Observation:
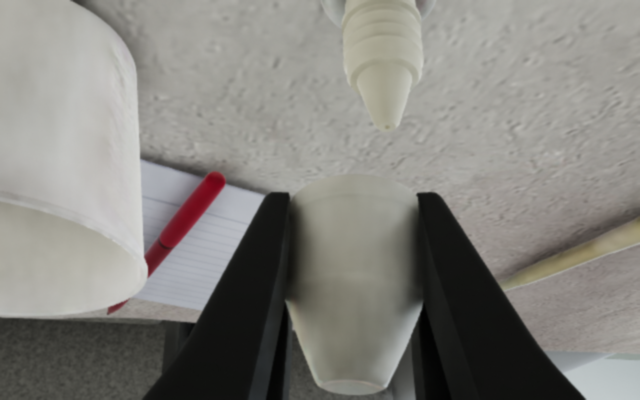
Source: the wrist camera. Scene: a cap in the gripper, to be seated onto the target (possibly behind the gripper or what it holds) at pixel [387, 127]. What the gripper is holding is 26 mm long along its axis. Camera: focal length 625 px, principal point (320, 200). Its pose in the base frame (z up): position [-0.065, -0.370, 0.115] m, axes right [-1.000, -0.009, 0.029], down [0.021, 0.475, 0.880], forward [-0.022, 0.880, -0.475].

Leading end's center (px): (355, 209)
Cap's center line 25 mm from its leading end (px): (351, 381)
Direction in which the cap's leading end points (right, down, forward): [0.05, -0.85, 0.52]
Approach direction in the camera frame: [-0.03, -0.88, 0.47]
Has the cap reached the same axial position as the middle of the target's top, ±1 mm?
No
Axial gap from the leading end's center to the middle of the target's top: 15.6 mm
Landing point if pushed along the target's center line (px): (350, 122)
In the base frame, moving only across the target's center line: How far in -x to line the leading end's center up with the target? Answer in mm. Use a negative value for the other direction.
6.0
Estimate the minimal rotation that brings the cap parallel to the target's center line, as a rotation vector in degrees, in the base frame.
[-3, -5, 0]
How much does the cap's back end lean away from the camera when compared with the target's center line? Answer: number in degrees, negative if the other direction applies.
-3
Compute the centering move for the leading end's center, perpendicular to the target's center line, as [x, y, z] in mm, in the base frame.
[-6.0, 1.4, 0.0]
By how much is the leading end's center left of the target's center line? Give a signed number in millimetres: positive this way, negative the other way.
5.8
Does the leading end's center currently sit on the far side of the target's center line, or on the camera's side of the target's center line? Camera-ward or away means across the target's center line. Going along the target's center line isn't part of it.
Camera's side
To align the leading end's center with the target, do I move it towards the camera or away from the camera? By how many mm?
Away, 2.2 mm
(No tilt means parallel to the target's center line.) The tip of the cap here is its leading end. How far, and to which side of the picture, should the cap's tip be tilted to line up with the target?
4° to the left
